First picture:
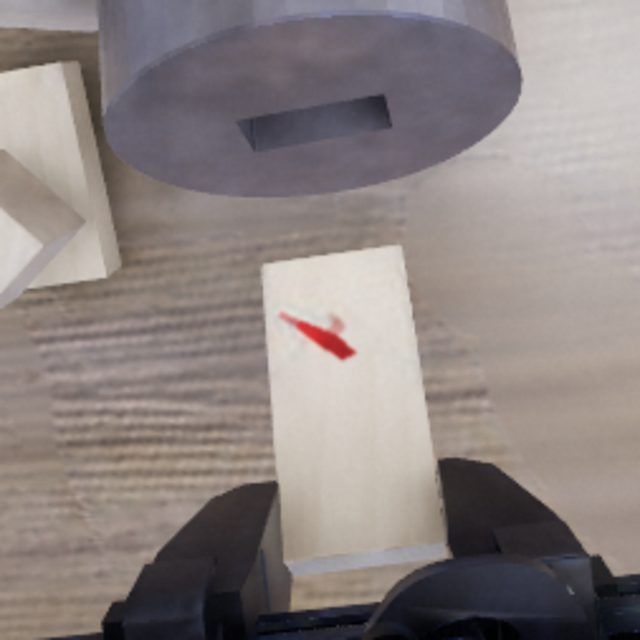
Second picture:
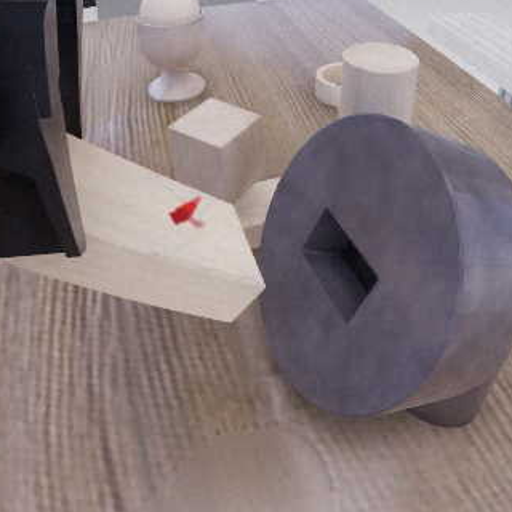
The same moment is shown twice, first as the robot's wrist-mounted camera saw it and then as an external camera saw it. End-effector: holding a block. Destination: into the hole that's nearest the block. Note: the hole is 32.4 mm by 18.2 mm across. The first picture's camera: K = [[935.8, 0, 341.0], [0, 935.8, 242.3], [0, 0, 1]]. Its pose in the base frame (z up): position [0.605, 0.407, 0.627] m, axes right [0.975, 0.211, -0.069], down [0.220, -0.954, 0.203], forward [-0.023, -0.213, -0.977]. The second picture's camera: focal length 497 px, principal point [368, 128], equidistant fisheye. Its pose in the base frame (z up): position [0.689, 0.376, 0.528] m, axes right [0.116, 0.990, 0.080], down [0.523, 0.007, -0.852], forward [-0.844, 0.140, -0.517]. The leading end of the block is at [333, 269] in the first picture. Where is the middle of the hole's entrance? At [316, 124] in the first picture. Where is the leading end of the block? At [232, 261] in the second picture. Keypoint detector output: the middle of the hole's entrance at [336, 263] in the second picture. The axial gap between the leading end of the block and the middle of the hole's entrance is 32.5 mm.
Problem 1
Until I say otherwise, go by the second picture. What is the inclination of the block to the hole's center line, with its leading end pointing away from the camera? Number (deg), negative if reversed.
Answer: 9
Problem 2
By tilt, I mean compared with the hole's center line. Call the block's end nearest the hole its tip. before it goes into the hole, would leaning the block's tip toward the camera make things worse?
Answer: no
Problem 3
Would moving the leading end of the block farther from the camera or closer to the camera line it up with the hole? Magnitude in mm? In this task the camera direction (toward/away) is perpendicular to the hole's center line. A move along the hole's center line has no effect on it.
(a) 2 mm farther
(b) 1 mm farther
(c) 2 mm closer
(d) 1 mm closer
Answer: c
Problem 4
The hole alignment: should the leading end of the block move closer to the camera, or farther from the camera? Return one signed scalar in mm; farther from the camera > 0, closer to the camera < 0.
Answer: -2
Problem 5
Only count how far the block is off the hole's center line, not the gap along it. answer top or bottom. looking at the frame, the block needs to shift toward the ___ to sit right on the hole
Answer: top
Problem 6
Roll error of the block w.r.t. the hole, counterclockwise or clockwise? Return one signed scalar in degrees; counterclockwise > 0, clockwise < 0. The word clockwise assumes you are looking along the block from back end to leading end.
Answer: -5
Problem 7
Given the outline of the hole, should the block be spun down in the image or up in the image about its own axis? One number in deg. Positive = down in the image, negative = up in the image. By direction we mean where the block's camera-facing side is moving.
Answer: -5
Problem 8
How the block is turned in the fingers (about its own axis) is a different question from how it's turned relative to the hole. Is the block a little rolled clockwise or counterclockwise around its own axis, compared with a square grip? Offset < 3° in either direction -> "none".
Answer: none
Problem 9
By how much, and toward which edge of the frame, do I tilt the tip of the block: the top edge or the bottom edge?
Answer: 8° toward the top edge
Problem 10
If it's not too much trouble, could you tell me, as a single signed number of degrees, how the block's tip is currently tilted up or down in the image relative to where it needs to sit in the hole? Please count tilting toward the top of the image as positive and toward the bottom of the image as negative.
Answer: -8°
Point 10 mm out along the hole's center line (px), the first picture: [321, 166]
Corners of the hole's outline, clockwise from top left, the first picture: [234, 120], [384, 93], [392, 127], [254, 152]
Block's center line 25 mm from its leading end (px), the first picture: [347, 378]
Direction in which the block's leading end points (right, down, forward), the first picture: [-0.11, -0.87, 0.49]
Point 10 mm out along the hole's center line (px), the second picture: [308, 261]
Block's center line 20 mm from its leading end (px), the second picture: [167, 241]
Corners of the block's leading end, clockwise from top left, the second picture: [234, 203], [267, 287], [231, 324], [204, 239]
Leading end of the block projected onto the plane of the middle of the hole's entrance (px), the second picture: [330, 269]
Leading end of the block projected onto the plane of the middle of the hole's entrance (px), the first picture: [316, 130]
